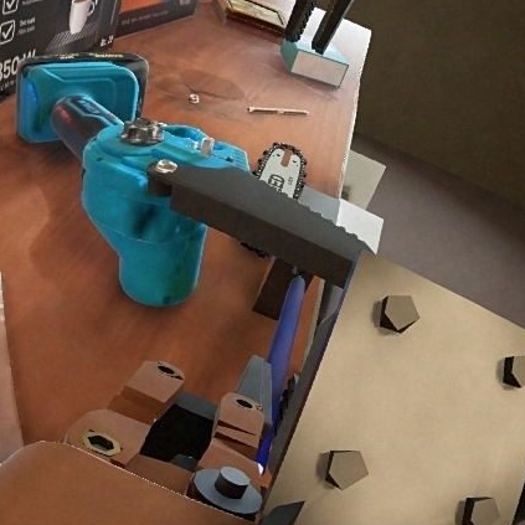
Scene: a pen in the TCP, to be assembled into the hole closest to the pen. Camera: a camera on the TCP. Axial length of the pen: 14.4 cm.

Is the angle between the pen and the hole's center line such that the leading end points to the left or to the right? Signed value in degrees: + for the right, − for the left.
-1
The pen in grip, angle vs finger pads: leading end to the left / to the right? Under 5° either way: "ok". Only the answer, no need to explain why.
ok
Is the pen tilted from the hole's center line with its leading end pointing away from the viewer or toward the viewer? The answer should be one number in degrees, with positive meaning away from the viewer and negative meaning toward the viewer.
12
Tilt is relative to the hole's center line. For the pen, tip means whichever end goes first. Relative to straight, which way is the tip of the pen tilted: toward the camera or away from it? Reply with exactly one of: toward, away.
away
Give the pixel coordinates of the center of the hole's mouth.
[298, 267]
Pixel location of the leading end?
[299, 276]
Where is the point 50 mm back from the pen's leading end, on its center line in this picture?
[290, 322]
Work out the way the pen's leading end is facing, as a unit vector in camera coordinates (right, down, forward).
[0.13, -0.50, 0.86]
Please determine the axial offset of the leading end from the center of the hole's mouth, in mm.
8 mm
